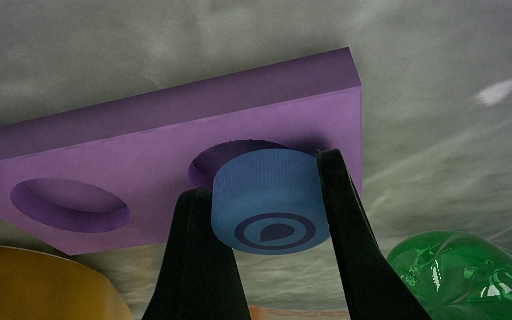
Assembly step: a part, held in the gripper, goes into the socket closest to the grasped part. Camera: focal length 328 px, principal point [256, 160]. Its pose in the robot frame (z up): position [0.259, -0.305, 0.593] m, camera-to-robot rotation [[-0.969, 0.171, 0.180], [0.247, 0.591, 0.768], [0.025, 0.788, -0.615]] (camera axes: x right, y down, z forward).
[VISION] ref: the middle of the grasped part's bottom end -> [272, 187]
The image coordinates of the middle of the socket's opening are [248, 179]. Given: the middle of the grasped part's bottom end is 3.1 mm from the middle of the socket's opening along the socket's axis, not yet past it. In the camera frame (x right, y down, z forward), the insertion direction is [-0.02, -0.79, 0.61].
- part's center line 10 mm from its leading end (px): [274, 218]
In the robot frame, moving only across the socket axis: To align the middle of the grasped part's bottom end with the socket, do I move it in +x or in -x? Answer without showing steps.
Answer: +x
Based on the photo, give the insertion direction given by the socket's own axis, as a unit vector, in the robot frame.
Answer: [0.00, 0.00, -1.00]
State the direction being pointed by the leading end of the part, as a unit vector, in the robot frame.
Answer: [-0.01, 0.02, -1.00]
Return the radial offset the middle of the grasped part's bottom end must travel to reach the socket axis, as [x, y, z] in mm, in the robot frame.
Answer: [6.6, -1.0, 0.0]
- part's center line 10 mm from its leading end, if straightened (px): [274, 219]
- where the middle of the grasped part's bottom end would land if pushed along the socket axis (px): [271, 178]
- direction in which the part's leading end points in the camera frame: [-0.01, -0.78, 0.63]
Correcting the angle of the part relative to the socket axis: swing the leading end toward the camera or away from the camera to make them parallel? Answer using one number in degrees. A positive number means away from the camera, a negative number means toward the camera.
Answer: -1
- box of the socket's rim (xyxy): [187, 139, 309, 209]
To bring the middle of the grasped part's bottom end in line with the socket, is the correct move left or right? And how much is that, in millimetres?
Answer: left, 6.6 mm
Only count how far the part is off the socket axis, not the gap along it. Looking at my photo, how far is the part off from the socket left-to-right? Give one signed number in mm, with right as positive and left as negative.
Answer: +6.6 mm
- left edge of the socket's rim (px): [188, 182]
